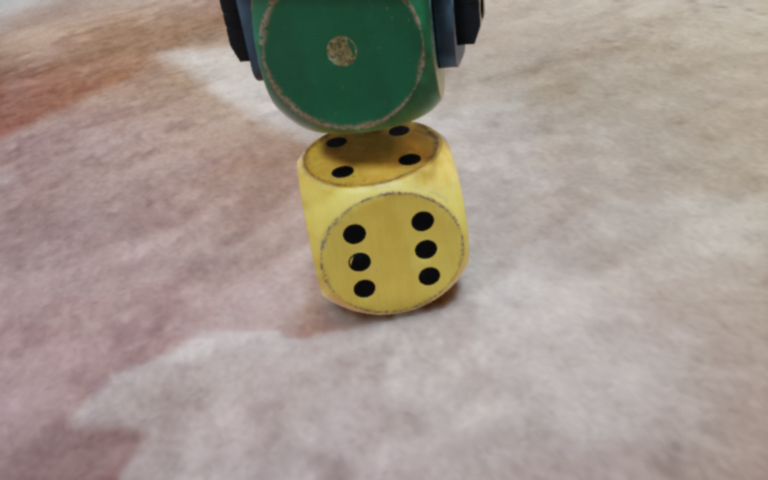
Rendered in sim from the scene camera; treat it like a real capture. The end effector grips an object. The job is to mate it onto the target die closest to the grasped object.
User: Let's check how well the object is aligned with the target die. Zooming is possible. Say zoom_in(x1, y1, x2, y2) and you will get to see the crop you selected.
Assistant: zoom_in(220, 0, 550, 330)
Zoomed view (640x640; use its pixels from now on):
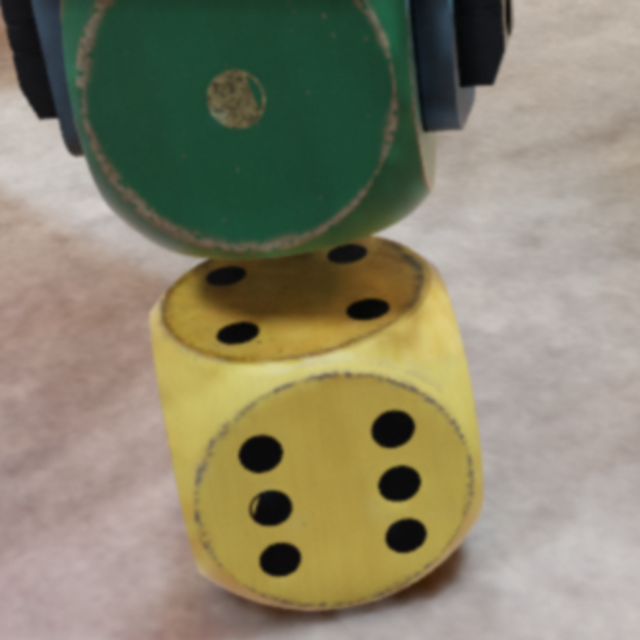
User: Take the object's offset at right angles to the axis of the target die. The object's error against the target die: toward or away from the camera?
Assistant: Away
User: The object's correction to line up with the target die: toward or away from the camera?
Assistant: Toward
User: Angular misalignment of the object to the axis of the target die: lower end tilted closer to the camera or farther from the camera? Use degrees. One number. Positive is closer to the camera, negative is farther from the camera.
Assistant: 5
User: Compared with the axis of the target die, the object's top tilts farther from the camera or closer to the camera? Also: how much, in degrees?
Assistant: 5° farther
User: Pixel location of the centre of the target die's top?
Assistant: (294, 292)
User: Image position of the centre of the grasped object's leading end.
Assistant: (285, 208)
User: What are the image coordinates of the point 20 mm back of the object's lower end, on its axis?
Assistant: (267, 86)
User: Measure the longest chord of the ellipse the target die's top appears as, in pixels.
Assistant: 289
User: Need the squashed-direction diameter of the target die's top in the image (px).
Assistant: 131
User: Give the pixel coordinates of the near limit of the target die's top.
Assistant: (305, 363)
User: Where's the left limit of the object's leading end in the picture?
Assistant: (139, 230)
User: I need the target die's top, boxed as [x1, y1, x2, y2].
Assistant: [151, 227, 438, 367]
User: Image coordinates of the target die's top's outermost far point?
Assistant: (285, 231)
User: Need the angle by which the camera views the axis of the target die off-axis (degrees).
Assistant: 63
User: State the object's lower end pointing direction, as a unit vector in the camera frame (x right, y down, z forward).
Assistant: [0.13, 0.87, 0.48]
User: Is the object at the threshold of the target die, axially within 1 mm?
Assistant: No
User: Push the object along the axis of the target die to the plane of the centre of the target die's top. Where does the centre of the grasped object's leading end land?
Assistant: (296, 276)
